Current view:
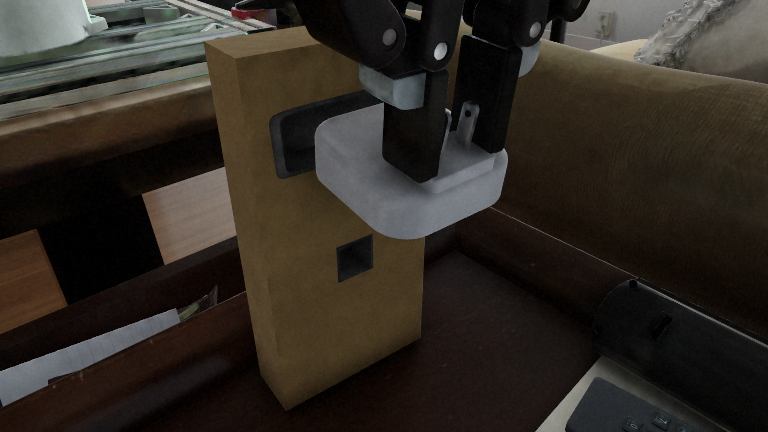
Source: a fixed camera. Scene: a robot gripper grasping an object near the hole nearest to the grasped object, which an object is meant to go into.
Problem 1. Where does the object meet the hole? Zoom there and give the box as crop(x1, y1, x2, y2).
crop(210, 0, 570, 360)
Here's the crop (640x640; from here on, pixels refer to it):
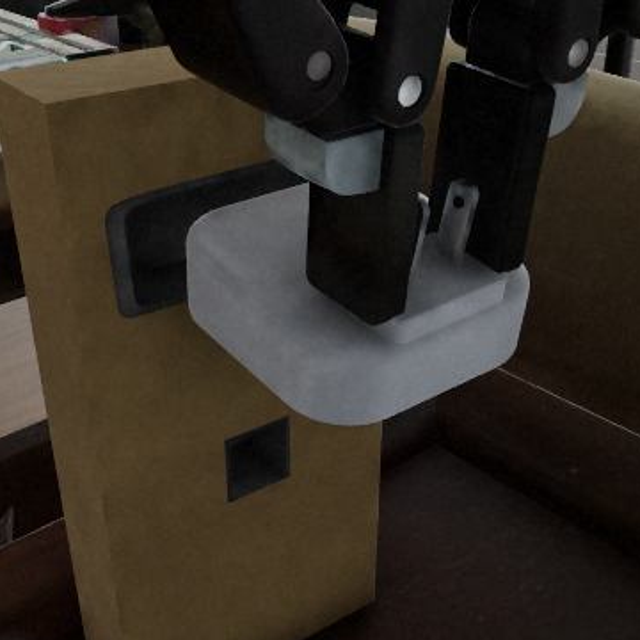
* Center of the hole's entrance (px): (250, 224)
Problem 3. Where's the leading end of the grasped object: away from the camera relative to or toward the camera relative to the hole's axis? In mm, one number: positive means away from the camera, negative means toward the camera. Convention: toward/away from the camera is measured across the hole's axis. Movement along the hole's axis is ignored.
-1.8
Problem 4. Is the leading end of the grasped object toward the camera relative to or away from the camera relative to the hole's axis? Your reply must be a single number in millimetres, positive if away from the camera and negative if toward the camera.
-1.8
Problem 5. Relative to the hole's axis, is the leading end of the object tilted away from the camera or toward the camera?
Toward
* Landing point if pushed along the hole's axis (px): (248, 214)
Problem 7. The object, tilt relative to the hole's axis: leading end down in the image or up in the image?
Up
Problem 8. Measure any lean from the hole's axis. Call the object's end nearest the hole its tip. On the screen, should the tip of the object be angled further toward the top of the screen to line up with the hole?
No
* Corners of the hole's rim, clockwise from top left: (122, 201), (357, 145), (354, 243), (133, 310)
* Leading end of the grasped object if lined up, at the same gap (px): (275, 238)
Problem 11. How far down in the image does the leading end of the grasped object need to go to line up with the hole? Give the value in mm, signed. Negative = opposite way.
+1.9
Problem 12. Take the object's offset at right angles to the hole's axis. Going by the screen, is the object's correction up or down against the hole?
The correction is down on the screen.
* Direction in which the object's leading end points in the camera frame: [-0.61, -0.50, 0.61]
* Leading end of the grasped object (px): (274, 228)
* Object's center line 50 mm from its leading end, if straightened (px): (418, 307)
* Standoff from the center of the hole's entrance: 10.8 mm
